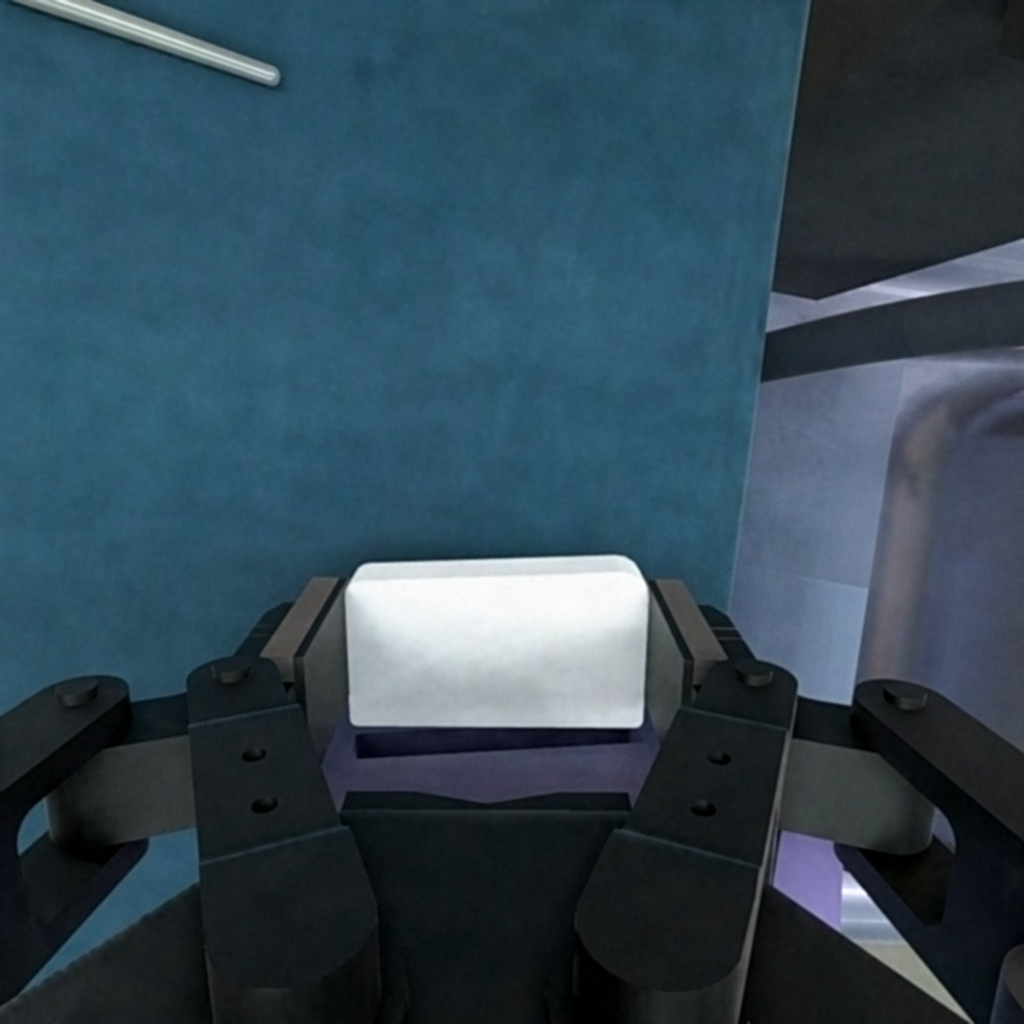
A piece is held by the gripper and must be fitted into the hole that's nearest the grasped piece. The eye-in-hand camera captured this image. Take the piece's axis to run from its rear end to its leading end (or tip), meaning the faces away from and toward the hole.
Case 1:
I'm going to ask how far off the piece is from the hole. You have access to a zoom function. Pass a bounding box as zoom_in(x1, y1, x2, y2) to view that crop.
zoom_in(160, 360, 750, 950)
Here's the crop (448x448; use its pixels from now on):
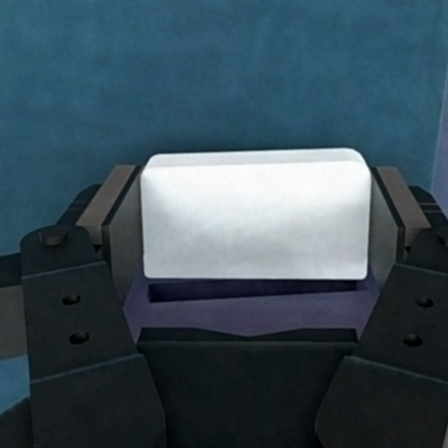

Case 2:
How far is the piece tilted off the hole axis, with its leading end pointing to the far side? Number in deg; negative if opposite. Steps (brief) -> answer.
If it were straight, the piece would be seen about 70° from end-on
It's seen about 62° from end-on
Its rear end leans 70 - 62 = 8° to the near side, so its leading end points to the far side
Final answer: +8

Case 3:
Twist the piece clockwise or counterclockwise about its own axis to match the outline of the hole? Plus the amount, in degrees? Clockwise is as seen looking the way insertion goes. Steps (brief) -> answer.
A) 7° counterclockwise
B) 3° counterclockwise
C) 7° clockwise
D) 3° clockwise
Across its leading end, its midline runs from (148, 267) to (363, 268)
Matched to the hole, that would run from (146, 274) to (360, 262)
So it's rolled about 7° clockwise
Final answer: A

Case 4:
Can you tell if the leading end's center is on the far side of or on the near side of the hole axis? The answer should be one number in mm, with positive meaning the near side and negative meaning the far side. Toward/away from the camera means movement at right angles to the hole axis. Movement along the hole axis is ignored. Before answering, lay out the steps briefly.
Leading end at (255, 268), hole at (257, 287)
Gap along the axis ≈ 5.3 mm
Pushed straight in, it lands at (256, 287)
Its miss has a component of 0.8 px to the near side
Scale that way ≈ 1.48 px/mm
Offset = 0.8 / 1.48 = 0.5 mm
Final answer: +0.5

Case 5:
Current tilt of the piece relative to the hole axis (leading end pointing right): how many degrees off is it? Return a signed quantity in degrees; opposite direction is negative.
-1
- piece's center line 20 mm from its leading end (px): (256, 196)
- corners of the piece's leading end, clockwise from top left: (152, 256), (360, 258), (367, 280), (143, 279)
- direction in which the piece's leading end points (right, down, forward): [-0.01, 0.97, 0.25]
